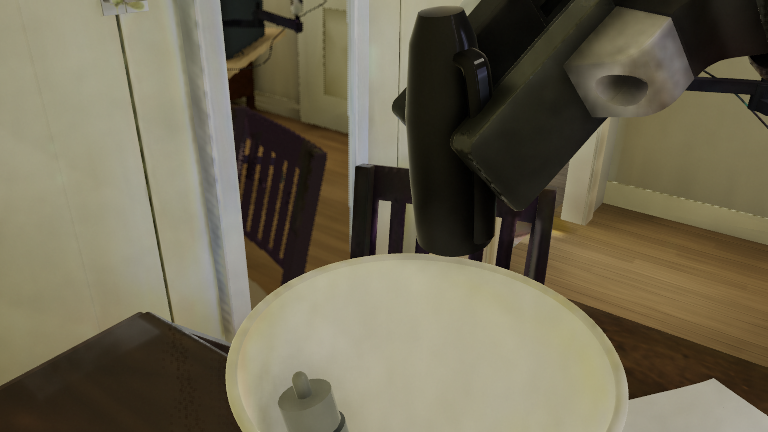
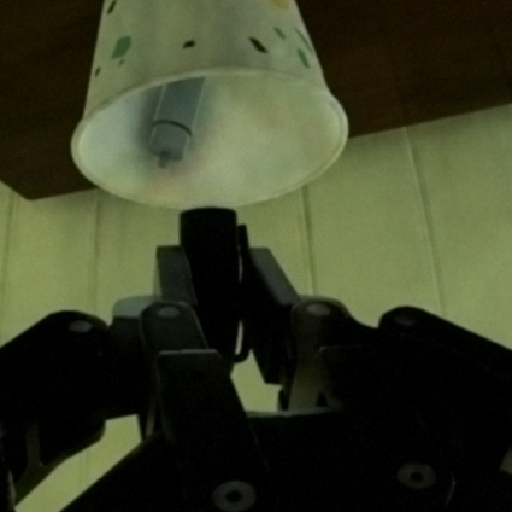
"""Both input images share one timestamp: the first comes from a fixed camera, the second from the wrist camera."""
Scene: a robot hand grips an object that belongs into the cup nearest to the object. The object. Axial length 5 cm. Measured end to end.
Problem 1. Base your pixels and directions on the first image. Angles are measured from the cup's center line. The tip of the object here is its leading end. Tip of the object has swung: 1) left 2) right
2

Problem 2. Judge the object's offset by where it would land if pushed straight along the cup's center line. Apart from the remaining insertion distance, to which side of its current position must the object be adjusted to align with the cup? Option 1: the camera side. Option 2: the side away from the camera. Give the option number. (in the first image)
1

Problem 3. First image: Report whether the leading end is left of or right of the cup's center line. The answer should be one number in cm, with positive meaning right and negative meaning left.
0.6

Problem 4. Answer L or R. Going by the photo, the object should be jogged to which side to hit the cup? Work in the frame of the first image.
L

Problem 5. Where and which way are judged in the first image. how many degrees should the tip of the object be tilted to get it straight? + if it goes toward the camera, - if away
+6°
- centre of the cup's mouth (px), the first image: (422, 346)
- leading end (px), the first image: (454, 235)
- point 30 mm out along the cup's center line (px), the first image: (427, 232)
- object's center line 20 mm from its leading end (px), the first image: (449, 154)
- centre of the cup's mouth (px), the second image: (209, 152)
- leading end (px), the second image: (207, 215)
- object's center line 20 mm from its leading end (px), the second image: (209, 283)
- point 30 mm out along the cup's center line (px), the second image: (213, 239)
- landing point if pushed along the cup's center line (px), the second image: (204, 137)
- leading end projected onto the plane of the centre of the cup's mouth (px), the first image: (448, 329)
